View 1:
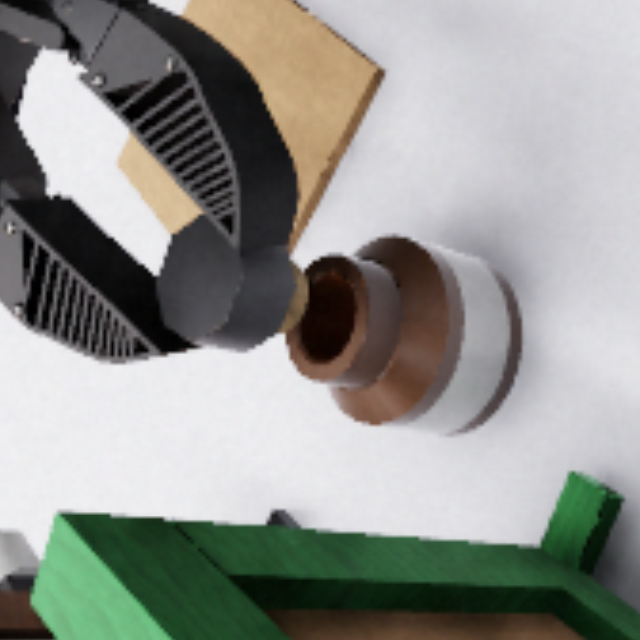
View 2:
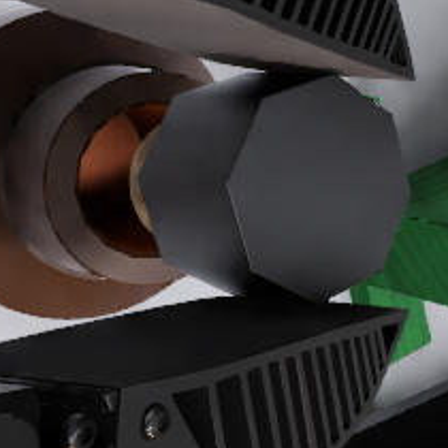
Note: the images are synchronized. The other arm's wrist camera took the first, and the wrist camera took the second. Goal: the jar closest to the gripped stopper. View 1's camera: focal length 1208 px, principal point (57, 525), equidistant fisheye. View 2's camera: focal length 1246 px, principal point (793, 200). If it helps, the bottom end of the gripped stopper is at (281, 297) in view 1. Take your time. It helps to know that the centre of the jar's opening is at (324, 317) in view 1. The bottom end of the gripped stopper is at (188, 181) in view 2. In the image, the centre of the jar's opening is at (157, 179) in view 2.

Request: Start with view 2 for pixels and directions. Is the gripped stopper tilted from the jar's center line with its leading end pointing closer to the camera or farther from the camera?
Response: Closer
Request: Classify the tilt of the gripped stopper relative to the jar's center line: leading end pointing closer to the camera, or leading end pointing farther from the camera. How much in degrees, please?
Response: Closer, 4°
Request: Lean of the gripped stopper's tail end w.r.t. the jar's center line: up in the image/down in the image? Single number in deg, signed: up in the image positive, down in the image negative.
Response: 6
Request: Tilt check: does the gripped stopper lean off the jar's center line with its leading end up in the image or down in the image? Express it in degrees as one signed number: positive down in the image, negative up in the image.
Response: 6
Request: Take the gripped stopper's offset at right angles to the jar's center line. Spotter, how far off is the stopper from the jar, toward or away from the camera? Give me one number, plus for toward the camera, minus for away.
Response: +3.3 mm
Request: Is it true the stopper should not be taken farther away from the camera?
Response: No
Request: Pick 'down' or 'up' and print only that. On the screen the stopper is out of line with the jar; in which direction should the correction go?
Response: down
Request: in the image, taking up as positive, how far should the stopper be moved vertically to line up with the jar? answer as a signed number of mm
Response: -0.8 mm
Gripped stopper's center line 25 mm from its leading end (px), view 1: (209, 279)
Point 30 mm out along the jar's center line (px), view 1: (232, 298)
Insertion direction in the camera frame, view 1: [0.88, 0.06, 0.47]
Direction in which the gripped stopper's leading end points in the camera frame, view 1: [0.81, 0.05, 0.58]
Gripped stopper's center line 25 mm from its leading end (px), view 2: (306, 187)
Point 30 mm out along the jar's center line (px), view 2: (272, 204)
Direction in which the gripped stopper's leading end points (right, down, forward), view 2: [-0.88, -0.04, 0.46]
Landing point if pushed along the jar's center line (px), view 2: (138, 170)
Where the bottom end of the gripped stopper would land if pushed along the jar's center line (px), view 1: (321, 305)
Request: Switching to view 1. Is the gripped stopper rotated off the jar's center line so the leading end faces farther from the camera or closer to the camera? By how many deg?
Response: Farther, 7°
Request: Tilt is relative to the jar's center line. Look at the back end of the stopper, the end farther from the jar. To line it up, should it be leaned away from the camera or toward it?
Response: Away
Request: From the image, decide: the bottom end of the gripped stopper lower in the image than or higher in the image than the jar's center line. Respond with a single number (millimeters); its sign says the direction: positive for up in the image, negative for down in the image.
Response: 2.8
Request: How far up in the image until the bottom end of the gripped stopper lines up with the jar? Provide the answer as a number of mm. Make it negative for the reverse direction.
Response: -2.8
